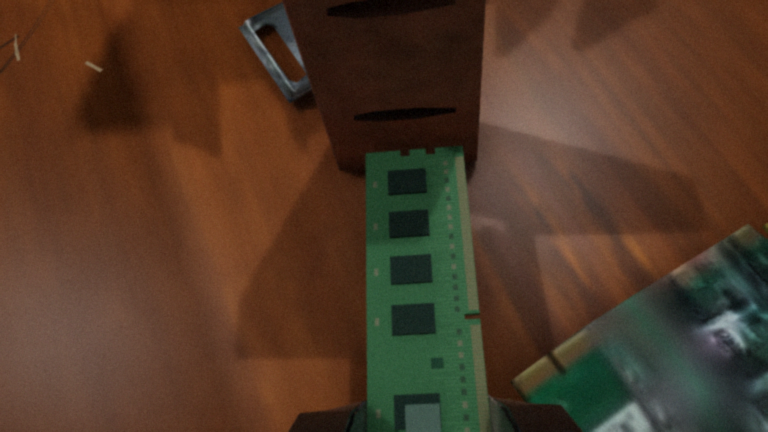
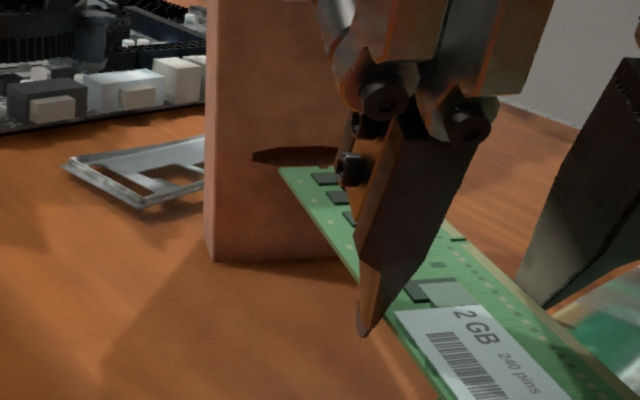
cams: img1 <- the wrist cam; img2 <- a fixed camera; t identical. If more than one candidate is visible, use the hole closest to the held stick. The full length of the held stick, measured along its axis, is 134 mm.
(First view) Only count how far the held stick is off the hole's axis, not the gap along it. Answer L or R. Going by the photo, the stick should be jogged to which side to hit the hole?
L
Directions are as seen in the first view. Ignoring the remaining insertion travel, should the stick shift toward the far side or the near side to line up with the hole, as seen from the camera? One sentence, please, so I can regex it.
It should shift toward the far side.
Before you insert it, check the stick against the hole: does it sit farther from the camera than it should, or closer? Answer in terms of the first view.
Closer
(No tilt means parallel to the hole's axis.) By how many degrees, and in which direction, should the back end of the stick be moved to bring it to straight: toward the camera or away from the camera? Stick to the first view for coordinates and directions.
3°, away from the camera
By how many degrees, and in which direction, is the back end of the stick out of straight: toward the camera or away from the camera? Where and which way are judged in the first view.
3°, toward the camera
